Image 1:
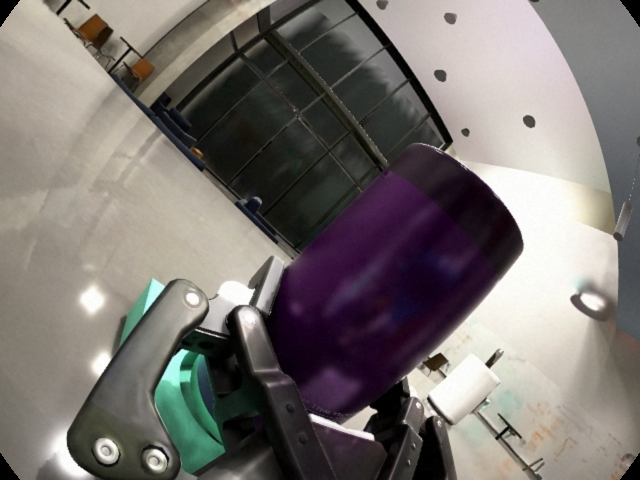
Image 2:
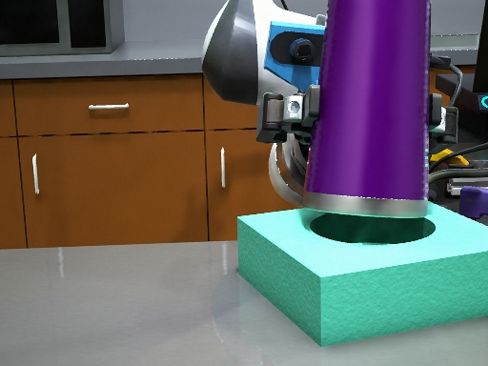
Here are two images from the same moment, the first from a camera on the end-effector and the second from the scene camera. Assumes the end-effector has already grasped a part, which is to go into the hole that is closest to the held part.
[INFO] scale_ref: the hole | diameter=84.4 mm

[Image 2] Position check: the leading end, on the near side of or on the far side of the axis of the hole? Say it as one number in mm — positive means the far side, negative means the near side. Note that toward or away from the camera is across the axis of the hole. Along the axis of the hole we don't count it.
2
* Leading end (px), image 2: (364, 212)
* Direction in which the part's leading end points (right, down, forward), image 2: [-0.06, 1.00, 0.05]
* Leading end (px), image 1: (253, 397)
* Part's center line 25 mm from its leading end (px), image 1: (276, 379)
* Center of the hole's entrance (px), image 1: (238, 397)
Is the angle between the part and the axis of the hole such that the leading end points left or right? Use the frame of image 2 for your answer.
Left
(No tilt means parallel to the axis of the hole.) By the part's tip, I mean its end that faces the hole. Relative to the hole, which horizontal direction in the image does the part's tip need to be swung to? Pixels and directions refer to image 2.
Right
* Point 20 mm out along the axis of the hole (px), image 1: (258, 381)
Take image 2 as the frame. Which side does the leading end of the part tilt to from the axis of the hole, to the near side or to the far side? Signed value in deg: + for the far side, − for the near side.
-12
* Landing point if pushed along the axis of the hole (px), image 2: (364, 224)
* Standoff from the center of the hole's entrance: 9 mm
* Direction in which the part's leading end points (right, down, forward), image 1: [-0.66, 0.72, 0.23]
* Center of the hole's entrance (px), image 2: (372, 225)
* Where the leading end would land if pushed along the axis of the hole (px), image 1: (244, 404)
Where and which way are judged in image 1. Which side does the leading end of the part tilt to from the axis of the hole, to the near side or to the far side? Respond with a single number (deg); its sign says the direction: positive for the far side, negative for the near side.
12
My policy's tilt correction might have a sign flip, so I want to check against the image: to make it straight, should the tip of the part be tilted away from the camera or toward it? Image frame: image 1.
The tip should be tilted toward the camera.
